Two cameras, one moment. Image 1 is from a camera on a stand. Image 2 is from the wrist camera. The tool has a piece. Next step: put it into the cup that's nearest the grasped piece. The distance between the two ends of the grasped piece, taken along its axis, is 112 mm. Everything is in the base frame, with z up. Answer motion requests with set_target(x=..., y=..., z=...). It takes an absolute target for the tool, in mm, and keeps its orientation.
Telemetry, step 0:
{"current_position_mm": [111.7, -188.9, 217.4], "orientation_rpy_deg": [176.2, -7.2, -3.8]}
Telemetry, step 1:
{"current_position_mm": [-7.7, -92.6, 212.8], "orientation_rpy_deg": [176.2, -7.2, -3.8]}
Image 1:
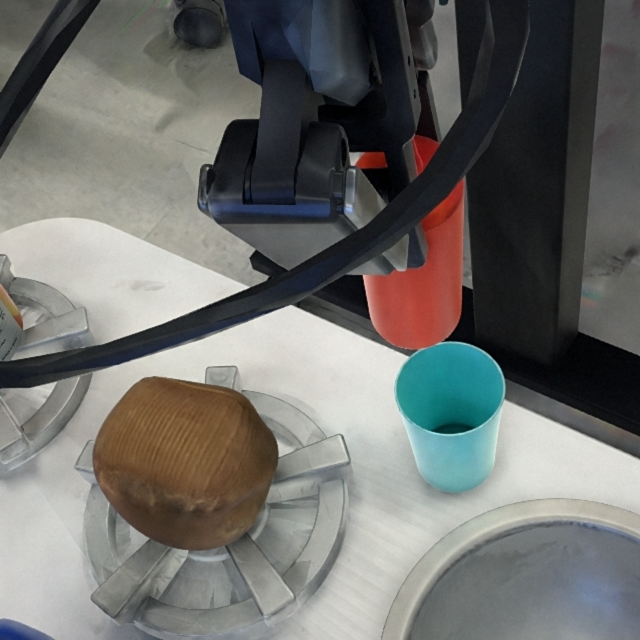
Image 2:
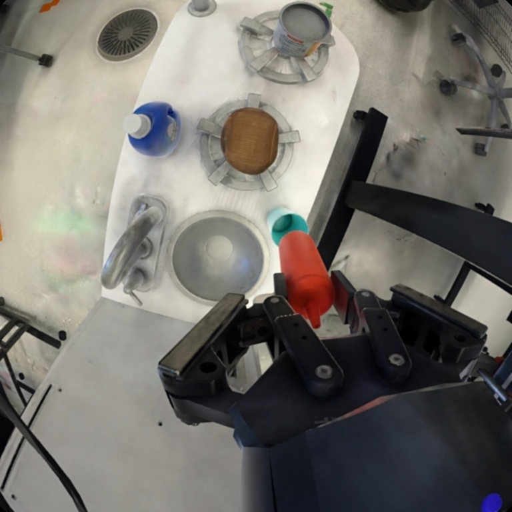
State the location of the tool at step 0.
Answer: [111.7, -188.9, 217.4]

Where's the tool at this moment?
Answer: [-7.7, -92.6, 212.8]

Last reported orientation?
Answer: [176.2, -7.2, -3.8]

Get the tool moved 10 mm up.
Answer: set_target(x=-7.7, y=-92.6, z=222.8)
